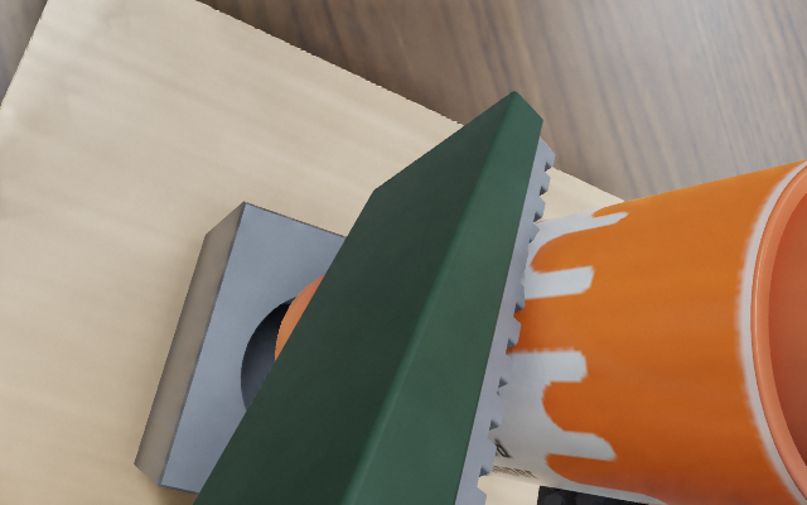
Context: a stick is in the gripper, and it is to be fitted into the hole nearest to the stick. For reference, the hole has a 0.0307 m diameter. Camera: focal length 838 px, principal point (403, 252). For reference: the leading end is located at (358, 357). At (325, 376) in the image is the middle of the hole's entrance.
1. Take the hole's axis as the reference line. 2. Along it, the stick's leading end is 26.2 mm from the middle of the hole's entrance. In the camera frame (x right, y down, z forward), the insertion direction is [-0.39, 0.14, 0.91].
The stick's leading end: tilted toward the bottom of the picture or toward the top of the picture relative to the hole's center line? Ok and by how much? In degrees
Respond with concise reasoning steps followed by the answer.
Leading end at (358, 357)
50 mm back along its center line: (596, 350)
If it were straight, that would be at (538, 346)
The difference has a component of 5.1 px toward the bottom of the picture
At about 10.33 px/mm, that's 5.1 / 10.33 = 0.5 mm
Its rear end leans asin(0.5 / 50) = 1° that way, so its leading end points toward the top of the picture
So: up, 1 deg
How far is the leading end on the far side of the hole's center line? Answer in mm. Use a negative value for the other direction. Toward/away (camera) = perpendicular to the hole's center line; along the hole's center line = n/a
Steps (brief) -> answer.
Leading end at (358, 357), hole at (325, 376)
Gap along the axis ≈ 26.2 mm
Pushed straight in, it lands at (308, 360)
Its miss has a component of 17.2 px nearer to the camera
Scale that way ≈ 5.36 px/mm
Offset = 17.2 / 5.36 = 3.2 mm
So: -3.2
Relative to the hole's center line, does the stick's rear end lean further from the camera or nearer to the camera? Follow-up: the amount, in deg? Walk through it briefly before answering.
If it were straight, the stick would be seen about 20° from end-on
It's seen about 28° from end-on
Its rear end leans 28 - 20 = 8° further from the camera, so its leading end points nearer to the camera
So: further, 8 deg
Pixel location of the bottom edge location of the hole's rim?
(327, 464)
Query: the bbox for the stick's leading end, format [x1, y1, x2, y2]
[274, 267, 434, 450]
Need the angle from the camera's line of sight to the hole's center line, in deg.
18 deg
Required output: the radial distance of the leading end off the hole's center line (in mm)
4.3 mm
